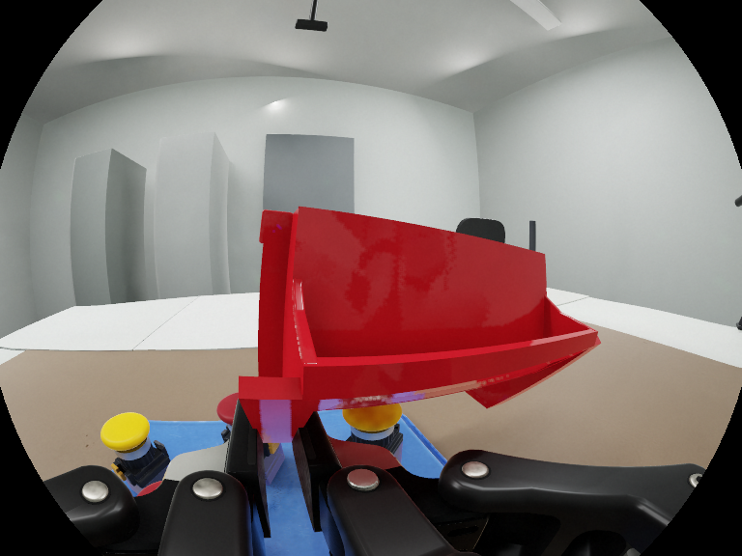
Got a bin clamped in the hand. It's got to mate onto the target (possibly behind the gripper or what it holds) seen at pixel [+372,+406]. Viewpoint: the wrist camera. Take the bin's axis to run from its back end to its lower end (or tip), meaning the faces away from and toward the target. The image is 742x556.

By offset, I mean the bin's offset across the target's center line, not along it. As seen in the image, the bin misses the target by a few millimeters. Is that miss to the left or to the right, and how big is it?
To the left, 10.3 mm
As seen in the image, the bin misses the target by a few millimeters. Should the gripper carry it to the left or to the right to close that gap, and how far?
To the right, 10.3 mm
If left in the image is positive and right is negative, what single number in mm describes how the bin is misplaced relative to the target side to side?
+10.3 mm
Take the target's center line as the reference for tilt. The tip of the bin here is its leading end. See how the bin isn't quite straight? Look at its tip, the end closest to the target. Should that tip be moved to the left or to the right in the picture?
Right
